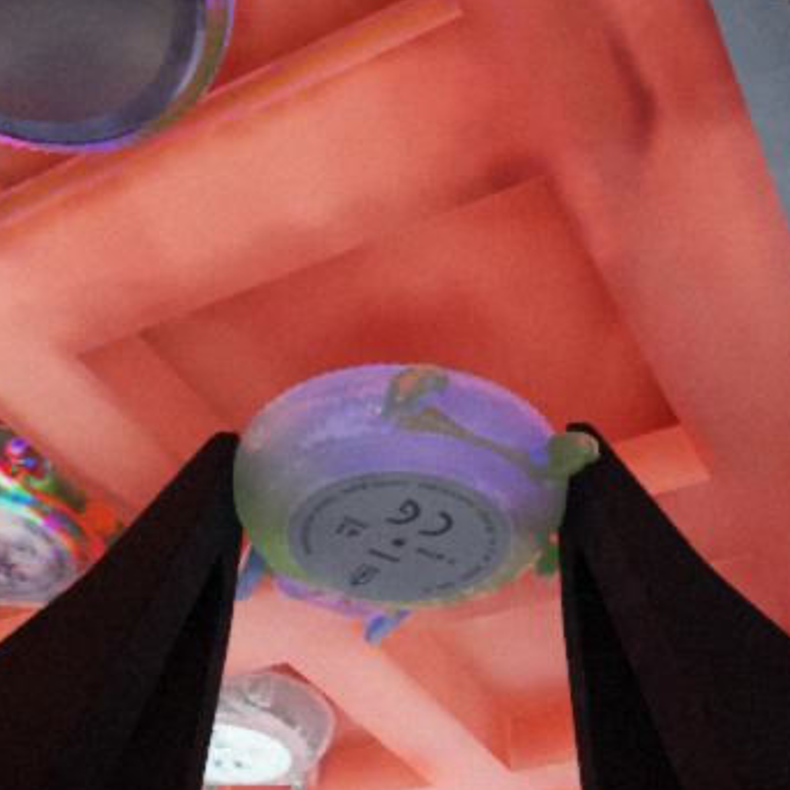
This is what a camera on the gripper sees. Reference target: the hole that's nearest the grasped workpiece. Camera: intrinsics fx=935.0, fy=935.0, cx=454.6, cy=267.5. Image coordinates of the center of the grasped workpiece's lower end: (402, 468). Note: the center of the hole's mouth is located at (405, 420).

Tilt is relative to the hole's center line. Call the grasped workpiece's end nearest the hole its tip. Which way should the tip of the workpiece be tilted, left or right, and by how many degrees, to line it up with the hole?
Right, 3 degrees
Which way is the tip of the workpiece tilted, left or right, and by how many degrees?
Left, 3 degrees
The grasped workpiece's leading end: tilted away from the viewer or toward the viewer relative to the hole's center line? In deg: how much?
Toward, 1°
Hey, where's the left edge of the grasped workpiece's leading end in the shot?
(238, 458)
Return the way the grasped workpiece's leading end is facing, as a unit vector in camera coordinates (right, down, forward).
[-0.01, -0.64, 0.77]
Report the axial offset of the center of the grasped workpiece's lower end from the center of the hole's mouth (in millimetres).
7.5 mm
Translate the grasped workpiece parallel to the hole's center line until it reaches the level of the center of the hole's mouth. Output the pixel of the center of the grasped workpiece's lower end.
(407, 424)
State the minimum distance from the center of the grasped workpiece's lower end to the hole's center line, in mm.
1.0 mm
